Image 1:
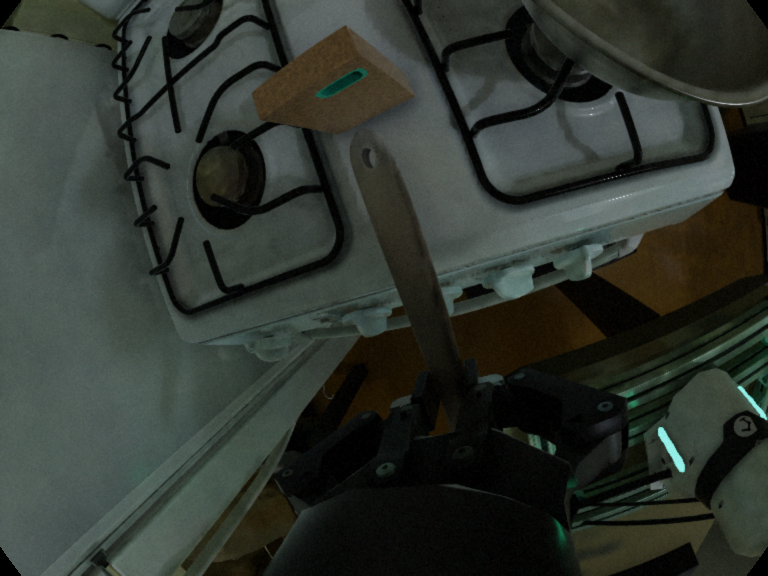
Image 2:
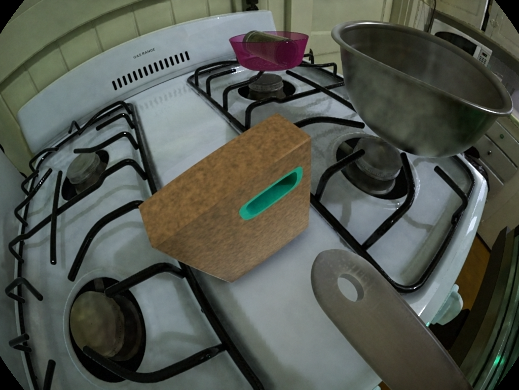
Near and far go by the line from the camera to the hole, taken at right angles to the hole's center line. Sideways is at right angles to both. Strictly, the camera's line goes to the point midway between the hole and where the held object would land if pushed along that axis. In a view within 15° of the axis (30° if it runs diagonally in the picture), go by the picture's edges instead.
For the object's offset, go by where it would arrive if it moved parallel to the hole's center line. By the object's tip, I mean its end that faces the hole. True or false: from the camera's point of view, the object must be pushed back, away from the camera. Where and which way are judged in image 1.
False
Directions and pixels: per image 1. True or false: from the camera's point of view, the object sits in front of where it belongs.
False
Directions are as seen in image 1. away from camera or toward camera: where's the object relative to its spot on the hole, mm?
away from camera, 5.0 mm
